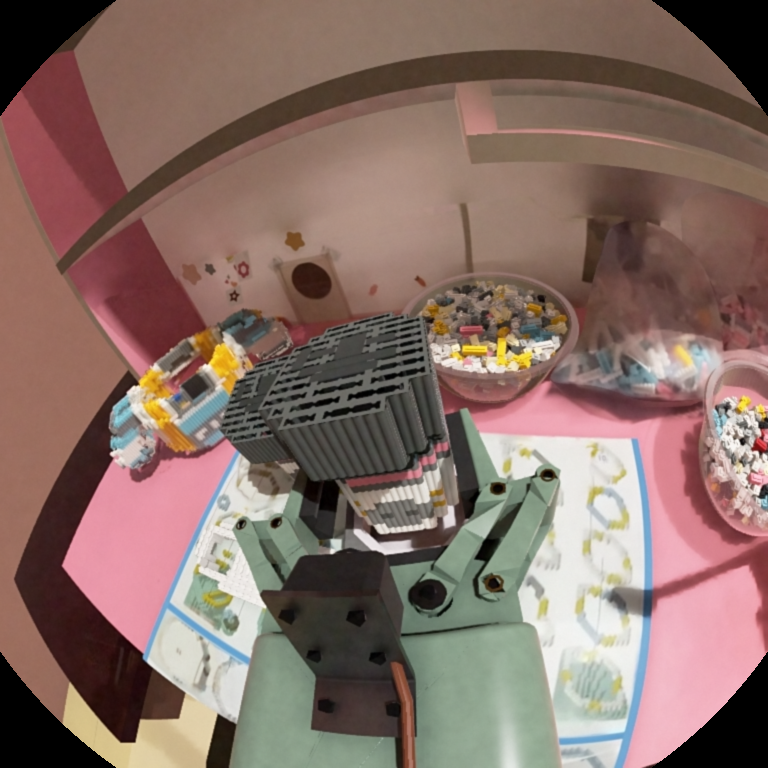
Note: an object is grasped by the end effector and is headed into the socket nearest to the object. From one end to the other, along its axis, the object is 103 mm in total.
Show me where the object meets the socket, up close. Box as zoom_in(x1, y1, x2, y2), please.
zoom_in(270, 290, 580, 600)
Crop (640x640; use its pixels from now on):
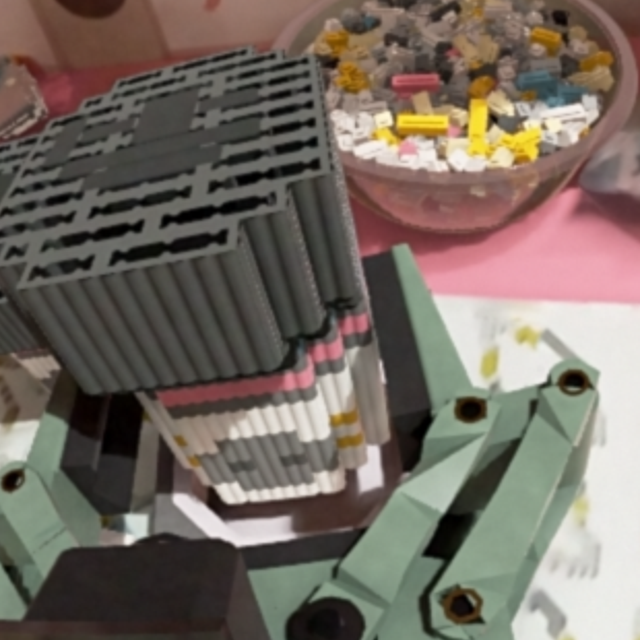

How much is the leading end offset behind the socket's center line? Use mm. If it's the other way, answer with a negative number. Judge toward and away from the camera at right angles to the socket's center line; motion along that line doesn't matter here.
+1

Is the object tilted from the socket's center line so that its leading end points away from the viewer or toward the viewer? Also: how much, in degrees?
12.3 deg toward

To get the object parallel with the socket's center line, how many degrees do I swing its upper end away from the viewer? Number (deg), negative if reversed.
-12.3

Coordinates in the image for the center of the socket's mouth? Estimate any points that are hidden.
(294, 442)

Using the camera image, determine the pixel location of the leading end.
(285, 424)

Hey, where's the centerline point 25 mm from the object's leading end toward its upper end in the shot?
(264, 370)

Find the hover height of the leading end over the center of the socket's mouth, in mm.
12

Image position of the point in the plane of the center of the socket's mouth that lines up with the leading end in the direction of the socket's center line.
(292, 440)

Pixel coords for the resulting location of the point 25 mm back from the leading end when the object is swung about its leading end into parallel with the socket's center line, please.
(269, 386)

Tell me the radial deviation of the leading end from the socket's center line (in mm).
1
